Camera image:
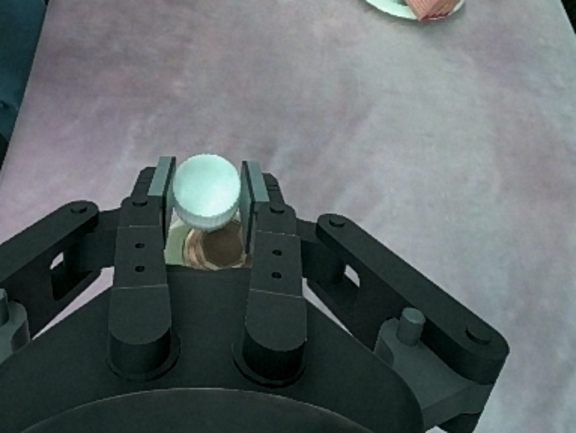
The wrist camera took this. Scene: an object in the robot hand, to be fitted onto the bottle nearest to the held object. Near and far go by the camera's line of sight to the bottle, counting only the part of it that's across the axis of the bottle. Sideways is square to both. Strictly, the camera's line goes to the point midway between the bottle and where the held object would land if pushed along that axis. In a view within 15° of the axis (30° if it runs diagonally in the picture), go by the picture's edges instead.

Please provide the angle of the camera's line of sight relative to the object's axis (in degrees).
22°
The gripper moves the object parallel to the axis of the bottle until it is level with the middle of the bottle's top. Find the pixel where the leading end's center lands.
(203, 209)
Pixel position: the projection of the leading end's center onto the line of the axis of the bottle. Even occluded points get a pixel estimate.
(229, 234)
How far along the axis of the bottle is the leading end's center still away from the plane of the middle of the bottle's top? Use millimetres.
Unclear from nearly end-on: probably 0 to 19 mm. A side view would help.
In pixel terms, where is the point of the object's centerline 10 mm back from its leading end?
(206, 190)
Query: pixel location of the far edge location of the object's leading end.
(218, 171)
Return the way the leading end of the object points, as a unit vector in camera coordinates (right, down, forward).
[-0.03, 0.49, 0.87]
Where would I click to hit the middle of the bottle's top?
(225, 242)
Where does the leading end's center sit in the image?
(206, 199)
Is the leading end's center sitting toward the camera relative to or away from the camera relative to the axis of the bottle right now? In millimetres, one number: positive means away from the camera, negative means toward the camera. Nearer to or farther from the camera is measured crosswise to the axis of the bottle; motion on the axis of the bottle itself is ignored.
+10.6
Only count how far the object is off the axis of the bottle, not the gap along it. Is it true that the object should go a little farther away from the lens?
No
